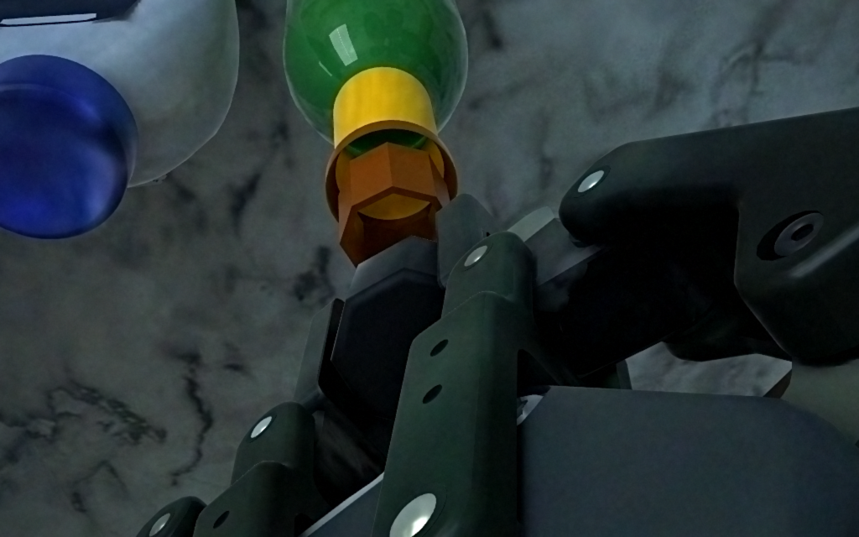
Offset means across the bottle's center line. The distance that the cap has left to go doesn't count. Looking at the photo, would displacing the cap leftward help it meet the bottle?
Yes
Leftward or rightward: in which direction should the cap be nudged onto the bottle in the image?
Leftward
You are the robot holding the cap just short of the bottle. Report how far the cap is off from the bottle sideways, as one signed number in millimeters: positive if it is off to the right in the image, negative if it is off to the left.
+3 mm
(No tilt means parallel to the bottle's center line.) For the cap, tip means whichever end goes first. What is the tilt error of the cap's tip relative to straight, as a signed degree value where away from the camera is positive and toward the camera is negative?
+16.8°
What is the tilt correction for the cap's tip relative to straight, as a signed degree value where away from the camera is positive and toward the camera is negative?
-16.8°
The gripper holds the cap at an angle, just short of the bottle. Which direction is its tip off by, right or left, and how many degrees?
Right, 5.7 degrees
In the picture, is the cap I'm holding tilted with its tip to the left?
No
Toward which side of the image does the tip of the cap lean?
Right
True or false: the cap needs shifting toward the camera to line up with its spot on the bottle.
True
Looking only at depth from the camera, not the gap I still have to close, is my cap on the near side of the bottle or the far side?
It's on the far side.
